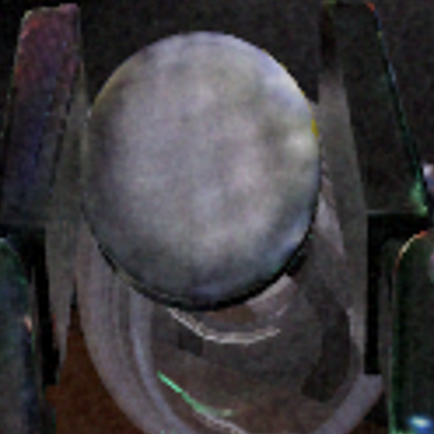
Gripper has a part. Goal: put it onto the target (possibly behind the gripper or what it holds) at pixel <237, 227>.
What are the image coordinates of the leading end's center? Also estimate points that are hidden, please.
(200, 171)
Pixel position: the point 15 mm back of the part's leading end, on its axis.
(199, 162)
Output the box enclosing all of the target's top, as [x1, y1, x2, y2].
[124, 107, 351, 363]
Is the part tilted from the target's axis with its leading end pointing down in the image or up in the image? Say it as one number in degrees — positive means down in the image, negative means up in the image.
-8
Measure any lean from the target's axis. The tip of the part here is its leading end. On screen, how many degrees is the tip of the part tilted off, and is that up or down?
8°, up
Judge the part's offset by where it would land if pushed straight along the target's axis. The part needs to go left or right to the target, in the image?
Right
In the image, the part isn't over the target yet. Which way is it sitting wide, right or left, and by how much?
Left, 3.2 mm
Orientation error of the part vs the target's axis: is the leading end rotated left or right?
Left
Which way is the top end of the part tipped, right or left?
It's tipped right.
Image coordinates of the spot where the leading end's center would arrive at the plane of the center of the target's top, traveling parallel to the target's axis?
(217, 228)
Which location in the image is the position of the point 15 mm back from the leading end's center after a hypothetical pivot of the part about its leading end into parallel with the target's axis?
(191, 143)
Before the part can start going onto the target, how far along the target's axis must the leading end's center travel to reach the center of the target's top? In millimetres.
Can't tell exactly from nearly end-on: roughly 34 to 56 mm. A look from the side would settle it.
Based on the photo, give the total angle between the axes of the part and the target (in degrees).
9°
